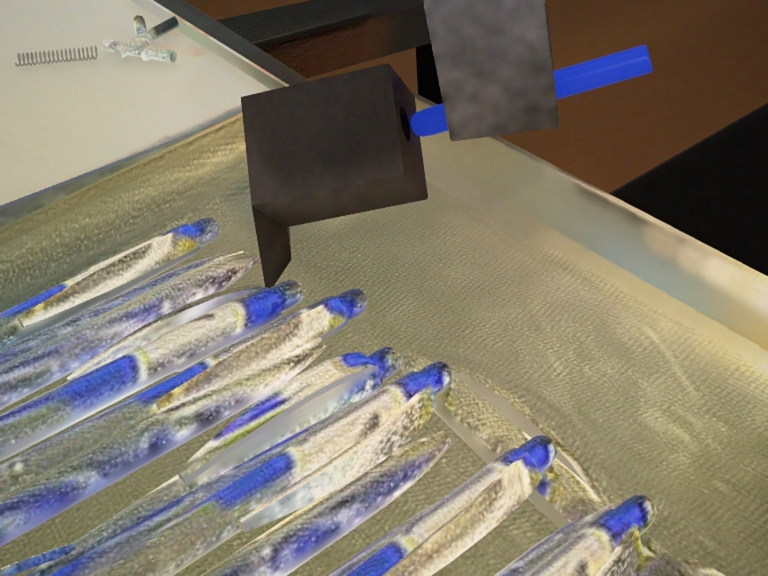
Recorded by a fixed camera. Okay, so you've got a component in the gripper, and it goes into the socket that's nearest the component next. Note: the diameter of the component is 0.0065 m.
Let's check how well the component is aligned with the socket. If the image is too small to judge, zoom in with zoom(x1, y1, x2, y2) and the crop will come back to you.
zoom(370, 80, 470, 180)
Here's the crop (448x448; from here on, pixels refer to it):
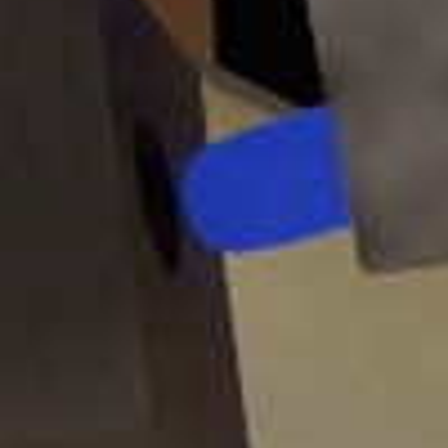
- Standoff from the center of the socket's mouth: 1.0 mm
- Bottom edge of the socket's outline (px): (174, 276)
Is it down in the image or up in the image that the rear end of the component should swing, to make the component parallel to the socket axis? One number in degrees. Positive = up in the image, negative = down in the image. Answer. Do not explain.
-4
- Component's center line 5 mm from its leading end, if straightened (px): (284, 188)
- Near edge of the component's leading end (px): (180, 210)
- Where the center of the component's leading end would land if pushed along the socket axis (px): (173, 211)
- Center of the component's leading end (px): (192, 207)
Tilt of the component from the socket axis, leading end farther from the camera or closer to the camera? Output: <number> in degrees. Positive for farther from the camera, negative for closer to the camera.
1
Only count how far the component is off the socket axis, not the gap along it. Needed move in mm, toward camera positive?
3.1 mm
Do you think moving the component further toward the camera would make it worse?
No
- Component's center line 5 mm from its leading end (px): (282, 181)
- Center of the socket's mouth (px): (157, 194)
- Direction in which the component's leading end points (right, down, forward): [-0.93, 0.23, 0.27]
